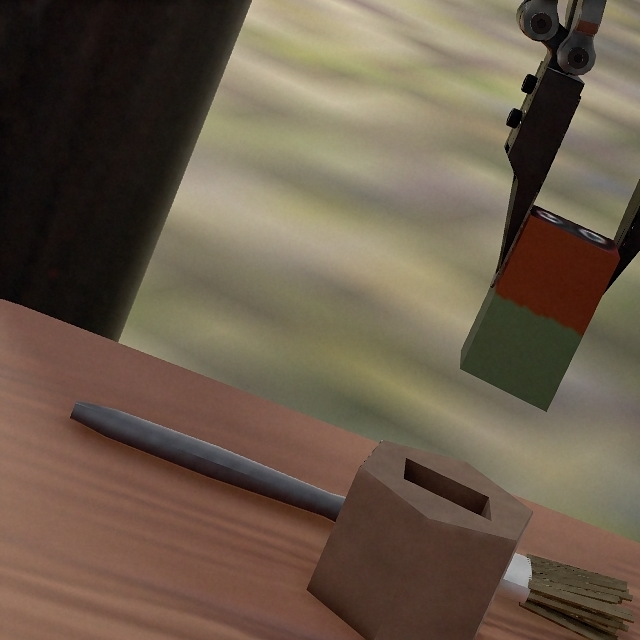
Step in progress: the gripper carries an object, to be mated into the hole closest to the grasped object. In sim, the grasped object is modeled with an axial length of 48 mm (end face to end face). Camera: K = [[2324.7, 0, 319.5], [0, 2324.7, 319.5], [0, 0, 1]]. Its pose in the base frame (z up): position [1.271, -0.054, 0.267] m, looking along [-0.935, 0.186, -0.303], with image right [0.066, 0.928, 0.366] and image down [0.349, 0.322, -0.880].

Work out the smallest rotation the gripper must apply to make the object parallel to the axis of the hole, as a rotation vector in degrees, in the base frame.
[1, -1, 0]
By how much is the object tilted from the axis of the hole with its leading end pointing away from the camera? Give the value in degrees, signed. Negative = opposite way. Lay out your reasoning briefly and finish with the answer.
If it were straight, the object would be seen about 73° from end-on
It's seen about 72° from end-on
Its upper end leans 73 - 72 = 1° towards the camera, so its leading end points away from the camera
So: +1
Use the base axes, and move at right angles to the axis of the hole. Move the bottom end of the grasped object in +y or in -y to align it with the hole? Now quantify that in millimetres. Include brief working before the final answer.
Move right ≈ -1.7 mm, along [0.28, 0.96, 0.00]
Move away from the camera ≈ -1.0 mm, along [-0.96, 0.28, 0.00]
y: -1.7 × 0.96 + -1.0 × 0.28 = -1.9 mm
So: -y, 1.9 mm
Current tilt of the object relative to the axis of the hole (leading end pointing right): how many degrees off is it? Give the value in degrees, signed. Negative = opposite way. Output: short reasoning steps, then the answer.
Leading end at (503, 380)
30 mm back along its center line: (547, 286)
If it were straight, that would be at (545, 284)
The difference has a component of 1.8 px right
At about 3.68 px/mm, that's 1.8 / 3.68 = 0.5 mm
Its upper end leans asin(0.5 / 30) = 1° that way, so its leading end points left
So: -1
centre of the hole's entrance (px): (448, 489)
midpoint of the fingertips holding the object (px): (538, 302)
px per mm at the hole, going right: 3.6
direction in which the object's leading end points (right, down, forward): [-0.38, 0.87, 0.32]
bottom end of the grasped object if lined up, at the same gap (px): (497, 379)
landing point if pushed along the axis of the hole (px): (454, 490)
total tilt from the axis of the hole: 1°
